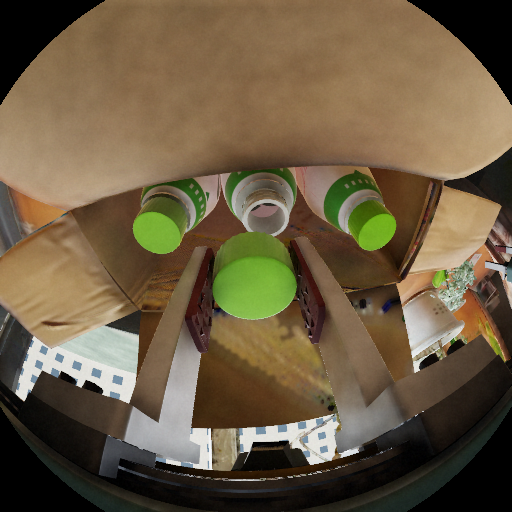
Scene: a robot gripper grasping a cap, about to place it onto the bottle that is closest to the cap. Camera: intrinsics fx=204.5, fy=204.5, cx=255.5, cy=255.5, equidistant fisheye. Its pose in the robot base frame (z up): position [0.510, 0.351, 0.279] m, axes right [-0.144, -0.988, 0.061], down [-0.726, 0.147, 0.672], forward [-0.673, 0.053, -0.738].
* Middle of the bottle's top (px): (266, 219)
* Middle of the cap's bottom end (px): (252, 265)
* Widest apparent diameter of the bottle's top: 45 px
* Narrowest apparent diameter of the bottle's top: 38 px
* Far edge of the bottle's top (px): (268, 237)
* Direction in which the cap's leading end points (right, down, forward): [-0.06, -0.53, 0.84]
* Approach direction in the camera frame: [-0.06, -0.67, 0.74]
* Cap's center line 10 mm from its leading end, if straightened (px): (254, 284)
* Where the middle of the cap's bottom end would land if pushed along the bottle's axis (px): (249, 221)
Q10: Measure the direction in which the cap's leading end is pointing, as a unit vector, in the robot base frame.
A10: [-0.17, 0.03, -0.98]
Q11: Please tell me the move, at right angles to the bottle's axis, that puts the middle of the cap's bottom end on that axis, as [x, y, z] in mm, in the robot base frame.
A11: [-0.4, -9.1, 0.0]
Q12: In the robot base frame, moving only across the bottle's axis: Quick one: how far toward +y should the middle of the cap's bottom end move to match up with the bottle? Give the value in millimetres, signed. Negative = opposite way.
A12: -9.1
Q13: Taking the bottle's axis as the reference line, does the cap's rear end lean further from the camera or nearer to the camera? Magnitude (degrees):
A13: 10° nearer
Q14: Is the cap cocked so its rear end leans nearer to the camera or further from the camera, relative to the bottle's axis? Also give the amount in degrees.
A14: 10° nearer
